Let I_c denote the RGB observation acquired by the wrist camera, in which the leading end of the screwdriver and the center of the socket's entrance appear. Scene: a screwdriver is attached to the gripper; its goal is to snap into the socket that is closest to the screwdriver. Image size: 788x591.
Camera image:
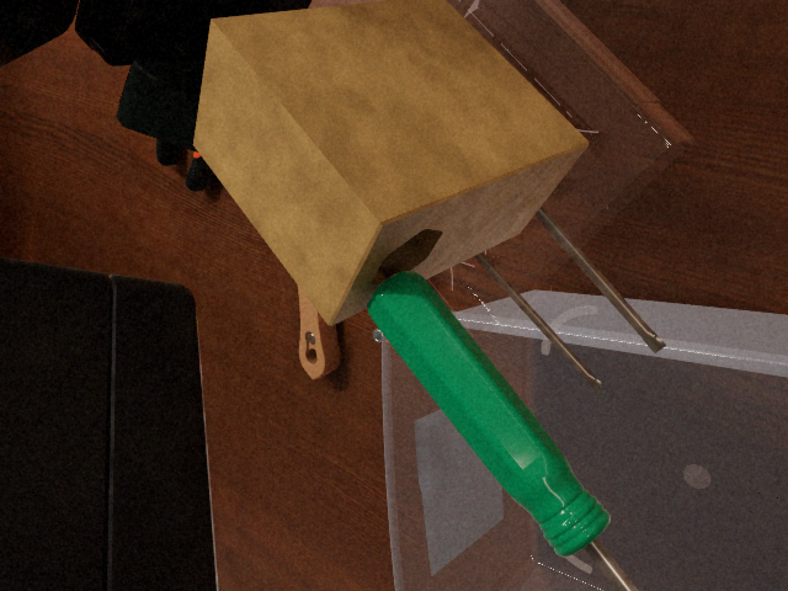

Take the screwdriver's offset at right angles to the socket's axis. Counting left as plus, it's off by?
6 mm

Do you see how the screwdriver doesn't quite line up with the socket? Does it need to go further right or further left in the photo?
It needs to go further right.

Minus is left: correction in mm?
6 mm
